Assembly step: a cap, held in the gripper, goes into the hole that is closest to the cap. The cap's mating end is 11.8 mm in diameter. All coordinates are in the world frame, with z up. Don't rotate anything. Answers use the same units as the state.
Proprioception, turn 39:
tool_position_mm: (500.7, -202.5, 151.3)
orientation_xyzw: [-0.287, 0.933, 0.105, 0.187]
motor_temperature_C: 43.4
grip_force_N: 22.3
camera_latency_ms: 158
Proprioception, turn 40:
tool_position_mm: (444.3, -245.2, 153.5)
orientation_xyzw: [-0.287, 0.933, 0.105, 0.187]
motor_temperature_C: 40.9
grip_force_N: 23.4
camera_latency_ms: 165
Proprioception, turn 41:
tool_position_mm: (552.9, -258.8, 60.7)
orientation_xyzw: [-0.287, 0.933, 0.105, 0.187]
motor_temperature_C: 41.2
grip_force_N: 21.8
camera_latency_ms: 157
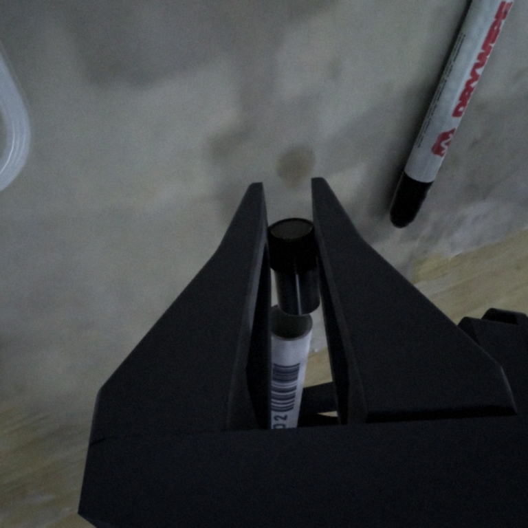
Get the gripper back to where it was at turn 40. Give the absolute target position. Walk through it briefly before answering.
Now at (552.9, -258.8, 60.7)
Move by (-108.6, 13.6, 92.8)
x: 552.9 - 108.6 = 444.3
y: -258.8 + 13.6 = -245.2
z: 60.7 + 92.8 = 153.5
Answer: (444.3, -245.2, 153.5)
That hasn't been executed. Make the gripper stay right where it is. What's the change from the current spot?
(0.0, 0.0, 0.0)
